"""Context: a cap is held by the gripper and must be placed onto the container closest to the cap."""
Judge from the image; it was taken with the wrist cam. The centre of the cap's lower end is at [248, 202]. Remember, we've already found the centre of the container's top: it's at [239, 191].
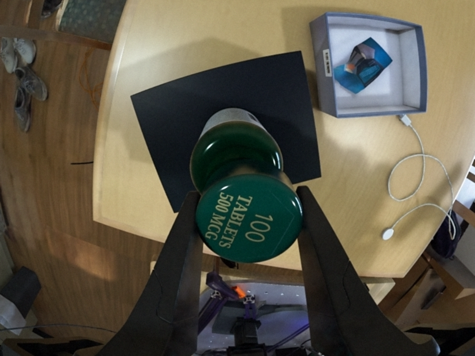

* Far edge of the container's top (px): [244, 220]
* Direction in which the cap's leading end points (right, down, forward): [0.02, -0.41, 0.91]
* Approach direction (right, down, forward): [-0.05, -0.40, 0.91]
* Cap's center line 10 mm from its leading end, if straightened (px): [251, 214]
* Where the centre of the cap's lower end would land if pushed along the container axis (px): [247, 197]
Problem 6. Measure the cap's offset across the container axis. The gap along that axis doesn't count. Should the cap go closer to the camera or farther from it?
Closer
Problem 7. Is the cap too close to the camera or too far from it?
Too far
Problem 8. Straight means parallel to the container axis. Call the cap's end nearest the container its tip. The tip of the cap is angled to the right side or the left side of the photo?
It is angled to the right side.
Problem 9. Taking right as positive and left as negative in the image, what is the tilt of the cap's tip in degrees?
4°
